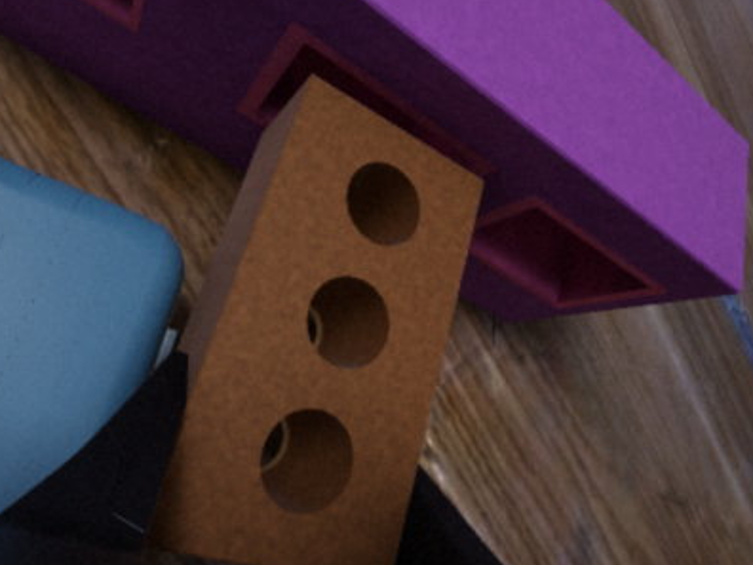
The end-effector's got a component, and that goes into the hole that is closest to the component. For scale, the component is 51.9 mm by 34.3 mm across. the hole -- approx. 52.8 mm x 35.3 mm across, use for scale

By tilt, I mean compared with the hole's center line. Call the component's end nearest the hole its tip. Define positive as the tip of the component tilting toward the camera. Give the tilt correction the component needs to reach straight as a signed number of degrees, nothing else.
-3
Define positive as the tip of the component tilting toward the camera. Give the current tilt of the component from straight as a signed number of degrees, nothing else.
3
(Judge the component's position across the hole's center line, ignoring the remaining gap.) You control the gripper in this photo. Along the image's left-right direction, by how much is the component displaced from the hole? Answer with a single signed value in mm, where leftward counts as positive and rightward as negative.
-4 mm
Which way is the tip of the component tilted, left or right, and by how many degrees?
Left, 2 degrees
